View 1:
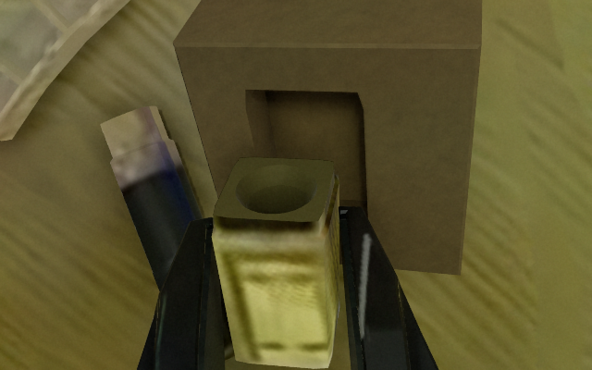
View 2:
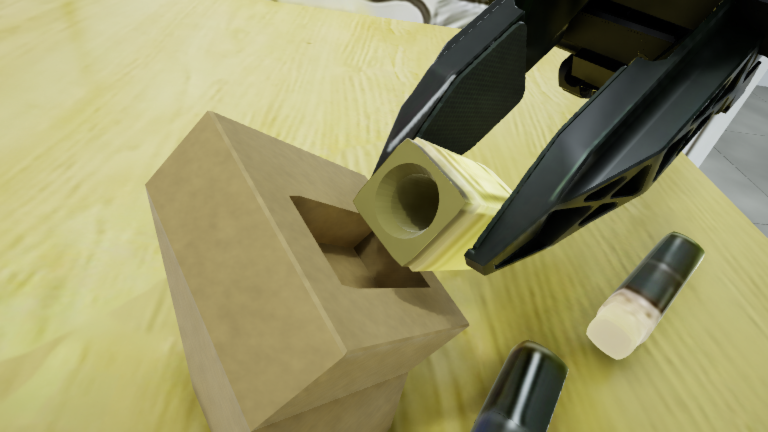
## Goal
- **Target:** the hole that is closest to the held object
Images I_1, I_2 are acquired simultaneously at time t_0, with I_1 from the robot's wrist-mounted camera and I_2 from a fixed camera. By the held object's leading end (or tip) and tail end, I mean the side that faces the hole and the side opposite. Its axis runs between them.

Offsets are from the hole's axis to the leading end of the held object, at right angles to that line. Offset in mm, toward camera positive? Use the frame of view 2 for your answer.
-8.5 mm

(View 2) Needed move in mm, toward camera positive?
8.5 mm

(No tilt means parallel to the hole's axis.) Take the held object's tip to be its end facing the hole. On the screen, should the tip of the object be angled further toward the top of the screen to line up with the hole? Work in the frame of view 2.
Yes

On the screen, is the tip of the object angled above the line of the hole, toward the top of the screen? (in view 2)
No

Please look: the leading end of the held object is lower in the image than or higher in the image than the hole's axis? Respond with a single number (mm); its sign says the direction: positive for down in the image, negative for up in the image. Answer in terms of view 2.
7.1

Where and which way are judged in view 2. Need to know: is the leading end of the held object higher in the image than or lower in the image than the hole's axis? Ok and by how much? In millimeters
7.1 mm lower

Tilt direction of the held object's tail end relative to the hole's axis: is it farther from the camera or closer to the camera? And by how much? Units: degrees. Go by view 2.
5° closer

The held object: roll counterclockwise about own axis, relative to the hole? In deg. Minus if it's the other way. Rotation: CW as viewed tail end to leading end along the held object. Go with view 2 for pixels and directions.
-2

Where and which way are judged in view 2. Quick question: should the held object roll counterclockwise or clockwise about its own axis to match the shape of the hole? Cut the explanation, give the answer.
counterclockwise
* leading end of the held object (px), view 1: (293, 231)
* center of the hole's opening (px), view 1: (311, 171)
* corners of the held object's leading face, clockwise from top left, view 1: (236, 155), (339, 159), (342, 297), (255, 290)
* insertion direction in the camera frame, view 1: [0.22, -0.68, 0.70]
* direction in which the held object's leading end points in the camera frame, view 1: [0.16, -0.60, 0.79]
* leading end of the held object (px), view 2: (421, 239)
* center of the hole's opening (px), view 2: (368, 246)
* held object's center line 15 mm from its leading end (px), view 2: (461, 195)
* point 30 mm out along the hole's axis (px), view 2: (464, 160)
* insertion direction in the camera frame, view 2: [-0.71, 0.64, 0.28]
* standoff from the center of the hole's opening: 8.7 mm
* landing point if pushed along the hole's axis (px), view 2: (396, 260)
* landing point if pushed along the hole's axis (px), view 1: (301, 203)

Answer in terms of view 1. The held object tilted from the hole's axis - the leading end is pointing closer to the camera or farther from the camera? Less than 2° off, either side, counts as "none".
farther

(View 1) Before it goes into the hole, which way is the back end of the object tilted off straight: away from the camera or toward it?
The back end is tilted 8° toward the camera.

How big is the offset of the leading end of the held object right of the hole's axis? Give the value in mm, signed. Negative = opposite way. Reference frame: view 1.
-0.1

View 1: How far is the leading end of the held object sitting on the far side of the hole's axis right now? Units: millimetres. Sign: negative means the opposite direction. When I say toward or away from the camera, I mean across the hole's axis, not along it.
11.1
